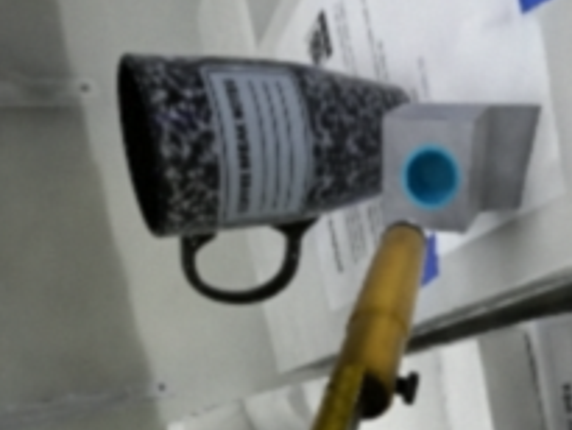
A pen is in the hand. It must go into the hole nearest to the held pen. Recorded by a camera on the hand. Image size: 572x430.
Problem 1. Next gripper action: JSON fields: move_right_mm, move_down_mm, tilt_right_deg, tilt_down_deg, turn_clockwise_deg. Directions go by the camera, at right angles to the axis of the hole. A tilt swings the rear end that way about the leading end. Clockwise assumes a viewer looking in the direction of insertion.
{"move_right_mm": 0.6, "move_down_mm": -11.8, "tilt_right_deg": -11, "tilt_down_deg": -1, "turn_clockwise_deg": 0}
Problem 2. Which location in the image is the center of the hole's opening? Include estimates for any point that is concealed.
(430, 177)
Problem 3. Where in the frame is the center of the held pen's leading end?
(409, 225)
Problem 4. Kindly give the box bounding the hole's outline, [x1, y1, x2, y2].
[406, 150, 455, 204]
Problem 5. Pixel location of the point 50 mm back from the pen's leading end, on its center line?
(394, 278)
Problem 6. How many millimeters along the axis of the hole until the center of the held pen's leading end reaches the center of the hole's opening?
Hard to tell at this size: probably 12 to 42 mm. A closer look would help.
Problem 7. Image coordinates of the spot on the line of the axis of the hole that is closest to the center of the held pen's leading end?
(412, 196)
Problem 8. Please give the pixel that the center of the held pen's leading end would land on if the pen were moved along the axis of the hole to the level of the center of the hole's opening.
(427, 205)
